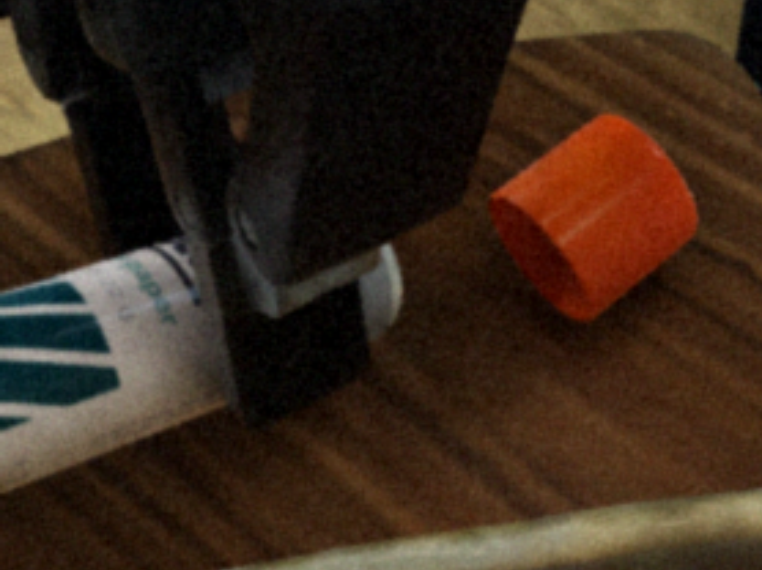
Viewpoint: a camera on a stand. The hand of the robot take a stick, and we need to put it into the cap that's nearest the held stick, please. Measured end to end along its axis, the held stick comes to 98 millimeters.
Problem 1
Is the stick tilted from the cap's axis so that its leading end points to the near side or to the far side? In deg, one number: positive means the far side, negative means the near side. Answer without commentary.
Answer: 19

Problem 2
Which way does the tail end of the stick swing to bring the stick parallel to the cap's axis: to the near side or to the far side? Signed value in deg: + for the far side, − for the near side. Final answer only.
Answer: 19

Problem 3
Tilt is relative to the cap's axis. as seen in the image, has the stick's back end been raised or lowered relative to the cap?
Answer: it's been raised.

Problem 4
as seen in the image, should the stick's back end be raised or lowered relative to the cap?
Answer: it should be lowered.

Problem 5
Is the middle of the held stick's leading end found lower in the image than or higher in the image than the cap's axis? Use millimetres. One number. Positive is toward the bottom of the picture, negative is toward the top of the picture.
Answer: -17.0

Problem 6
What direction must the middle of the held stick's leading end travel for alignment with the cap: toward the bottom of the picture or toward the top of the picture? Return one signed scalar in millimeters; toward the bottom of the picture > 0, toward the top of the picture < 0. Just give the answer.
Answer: 17.0

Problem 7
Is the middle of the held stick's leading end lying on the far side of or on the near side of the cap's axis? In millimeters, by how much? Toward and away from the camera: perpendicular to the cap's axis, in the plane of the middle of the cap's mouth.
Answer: Far side, 4.3 mm

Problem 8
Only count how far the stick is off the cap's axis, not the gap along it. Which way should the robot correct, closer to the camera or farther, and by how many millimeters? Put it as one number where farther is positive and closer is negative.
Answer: -4.3 mm
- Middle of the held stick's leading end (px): (366, 263)
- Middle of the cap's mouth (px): (539, 259)
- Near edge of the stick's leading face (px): (396, 246)
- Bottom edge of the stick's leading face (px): (395, 324)
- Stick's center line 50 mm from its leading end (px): (76, 366)
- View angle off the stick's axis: 62 degrees
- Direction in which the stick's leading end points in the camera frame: [0.72, -0.28, 0.64]
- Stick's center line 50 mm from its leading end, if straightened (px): (108, 456)
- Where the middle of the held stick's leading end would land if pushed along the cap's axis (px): (472, 184)
